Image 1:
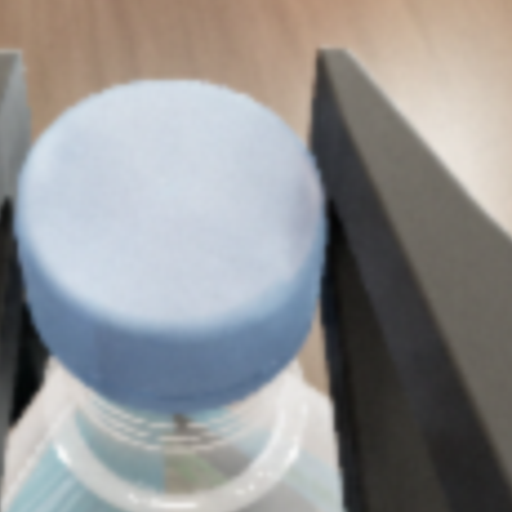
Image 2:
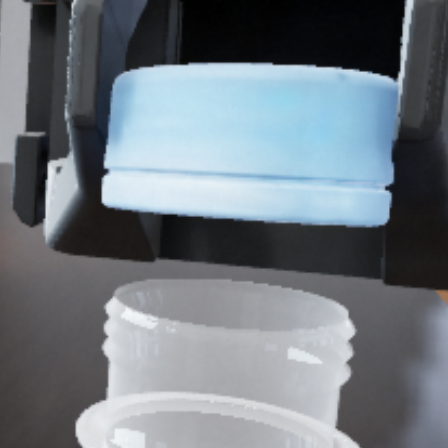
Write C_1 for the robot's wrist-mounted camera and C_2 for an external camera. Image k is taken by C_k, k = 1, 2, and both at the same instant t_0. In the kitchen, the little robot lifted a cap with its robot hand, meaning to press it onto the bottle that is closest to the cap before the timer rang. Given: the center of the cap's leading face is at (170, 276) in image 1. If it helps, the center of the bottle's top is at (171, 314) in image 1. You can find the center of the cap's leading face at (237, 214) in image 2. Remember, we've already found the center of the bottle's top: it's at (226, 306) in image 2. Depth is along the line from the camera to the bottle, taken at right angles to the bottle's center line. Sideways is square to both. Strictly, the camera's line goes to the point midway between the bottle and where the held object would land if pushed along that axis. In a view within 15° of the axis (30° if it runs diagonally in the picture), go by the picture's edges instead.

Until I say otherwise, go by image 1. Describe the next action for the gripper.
Tilt the cap's top 5 degrees to the far side, pivoting on its bottom. Move the cap 2.3 mm to the far side. Then push it straight on.
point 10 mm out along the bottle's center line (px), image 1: (171, 261)
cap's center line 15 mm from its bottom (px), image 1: (168, 196)
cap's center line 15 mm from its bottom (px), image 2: (250, 83)
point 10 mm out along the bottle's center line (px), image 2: (234, 220)
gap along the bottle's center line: 10.4 mm
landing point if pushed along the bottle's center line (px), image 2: (229, 302)
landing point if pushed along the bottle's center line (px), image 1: (170, 332)

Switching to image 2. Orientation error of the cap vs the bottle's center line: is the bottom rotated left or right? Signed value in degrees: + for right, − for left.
-1
